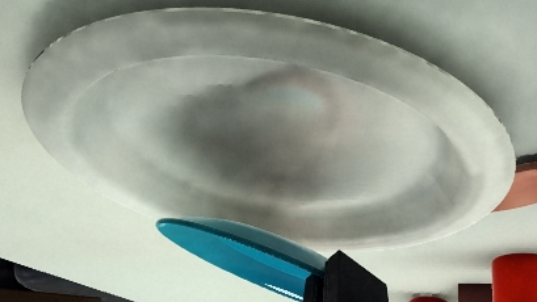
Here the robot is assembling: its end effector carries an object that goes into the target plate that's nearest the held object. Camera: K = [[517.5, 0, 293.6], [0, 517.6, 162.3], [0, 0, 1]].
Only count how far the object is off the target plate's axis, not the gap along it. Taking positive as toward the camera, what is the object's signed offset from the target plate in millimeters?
-19.7 mm

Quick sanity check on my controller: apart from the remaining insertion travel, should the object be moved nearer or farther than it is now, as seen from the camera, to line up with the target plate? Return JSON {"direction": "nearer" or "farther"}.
{"direction": "nearer"}

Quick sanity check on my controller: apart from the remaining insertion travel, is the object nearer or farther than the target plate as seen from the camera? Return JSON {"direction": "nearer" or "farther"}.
{"direction": "farther"}

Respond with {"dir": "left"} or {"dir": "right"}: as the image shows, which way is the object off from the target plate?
{"dir": "right"}

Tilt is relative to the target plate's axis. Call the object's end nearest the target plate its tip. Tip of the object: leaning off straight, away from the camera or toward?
Toward

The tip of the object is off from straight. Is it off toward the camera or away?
toward

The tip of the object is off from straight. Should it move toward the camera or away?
away

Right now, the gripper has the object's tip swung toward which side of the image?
Right

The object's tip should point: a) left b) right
a

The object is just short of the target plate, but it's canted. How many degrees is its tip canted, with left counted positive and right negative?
-14°
